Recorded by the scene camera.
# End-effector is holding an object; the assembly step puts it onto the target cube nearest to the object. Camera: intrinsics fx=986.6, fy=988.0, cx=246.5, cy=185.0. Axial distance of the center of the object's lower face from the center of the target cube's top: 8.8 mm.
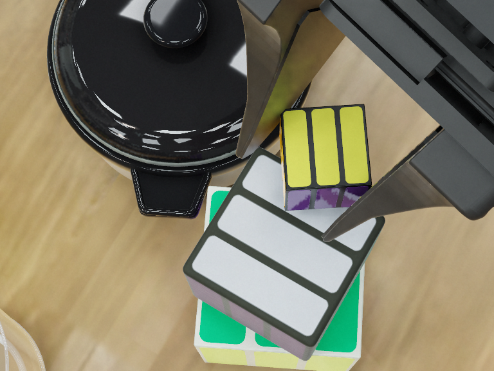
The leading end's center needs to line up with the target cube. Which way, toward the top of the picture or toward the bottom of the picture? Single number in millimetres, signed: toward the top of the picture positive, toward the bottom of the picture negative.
-24.8
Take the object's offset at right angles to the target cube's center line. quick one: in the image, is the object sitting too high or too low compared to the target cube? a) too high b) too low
a
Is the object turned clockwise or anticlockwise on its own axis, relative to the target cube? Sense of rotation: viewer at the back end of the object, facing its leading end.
anticlockwise
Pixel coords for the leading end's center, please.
(321,170)
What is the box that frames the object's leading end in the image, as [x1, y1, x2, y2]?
[279, 130, 364, 211]
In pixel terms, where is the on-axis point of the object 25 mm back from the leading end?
(324,149)
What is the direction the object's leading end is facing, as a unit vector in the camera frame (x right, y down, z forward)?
[0.03, 0.26, 0.96]
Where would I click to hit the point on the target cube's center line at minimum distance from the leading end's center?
(284,237)
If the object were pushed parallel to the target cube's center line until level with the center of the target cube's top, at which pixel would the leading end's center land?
(320,177)
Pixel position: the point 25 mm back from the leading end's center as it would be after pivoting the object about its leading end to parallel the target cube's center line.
(325,149)
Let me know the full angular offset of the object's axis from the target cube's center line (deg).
0 degrees
